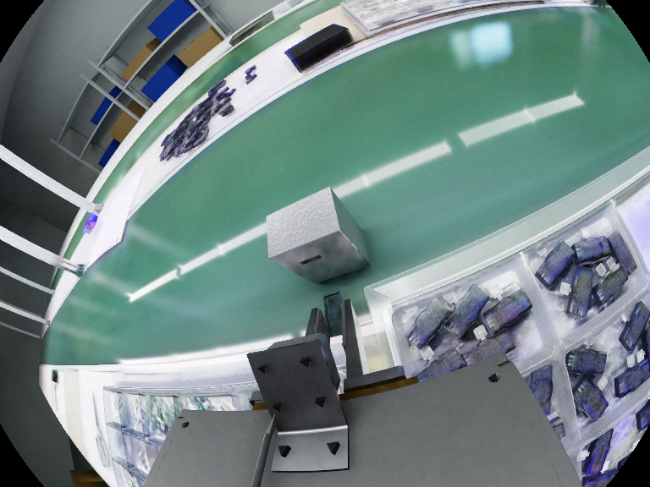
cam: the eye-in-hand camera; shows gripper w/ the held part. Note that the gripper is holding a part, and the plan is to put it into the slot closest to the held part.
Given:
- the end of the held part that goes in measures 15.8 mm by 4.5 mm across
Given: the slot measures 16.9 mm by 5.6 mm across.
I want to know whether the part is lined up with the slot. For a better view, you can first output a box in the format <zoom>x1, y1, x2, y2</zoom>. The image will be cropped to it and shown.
<zoom>270, 240, 380, 350</zoom>
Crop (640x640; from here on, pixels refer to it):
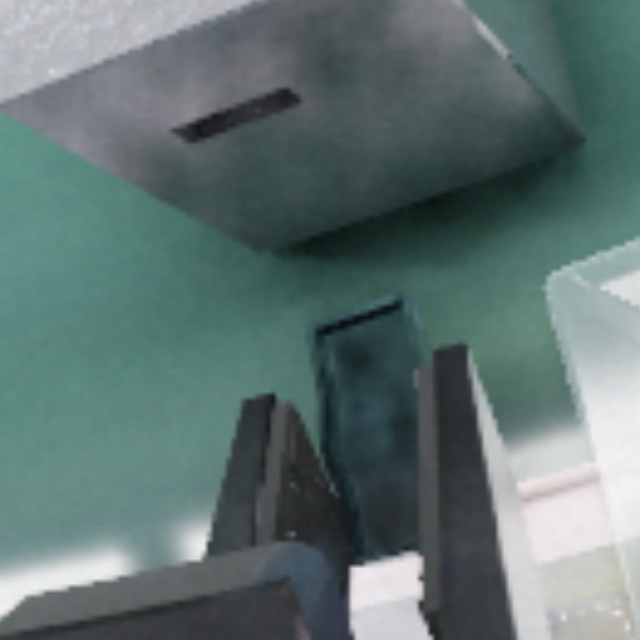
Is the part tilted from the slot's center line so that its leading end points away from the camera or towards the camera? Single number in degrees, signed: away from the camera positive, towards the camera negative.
+1
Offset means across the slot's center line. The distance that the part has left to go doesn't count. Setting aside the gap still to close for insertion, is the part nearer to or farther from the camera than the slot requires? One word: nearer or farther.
farther
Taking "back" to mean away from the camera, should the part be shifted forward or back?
forward
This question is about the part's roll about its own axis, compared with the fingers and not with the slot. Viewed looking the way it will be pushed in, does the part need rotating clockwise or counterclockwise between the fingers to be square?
clockwise
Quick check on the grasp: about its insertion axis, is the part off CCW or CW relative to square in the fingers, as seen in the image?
CCW
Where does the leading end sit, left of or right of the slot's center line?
Right
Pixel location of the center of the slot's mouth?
[236, 116]
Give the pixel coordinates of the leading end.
[362, 310]
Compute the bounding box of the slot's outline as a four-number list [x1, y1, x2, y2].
[168, 86, 305, 144]
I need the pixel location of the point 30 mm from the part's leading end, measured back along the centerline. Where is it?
[406, 532]
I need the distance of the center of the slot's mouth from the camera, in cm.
18.8 cm
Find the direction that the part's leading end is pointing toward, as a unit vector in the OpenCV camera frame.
[-0.17, -0.85, 0.50]
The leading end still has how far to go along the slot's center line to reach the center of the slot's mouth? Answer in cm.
2.24 cm
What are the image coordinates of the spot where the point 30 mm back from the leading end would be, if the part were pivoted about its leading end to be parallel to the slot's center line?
[404, 533]
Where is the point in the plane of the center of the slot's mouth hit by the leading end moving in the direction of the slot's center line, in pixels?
[333, 157]
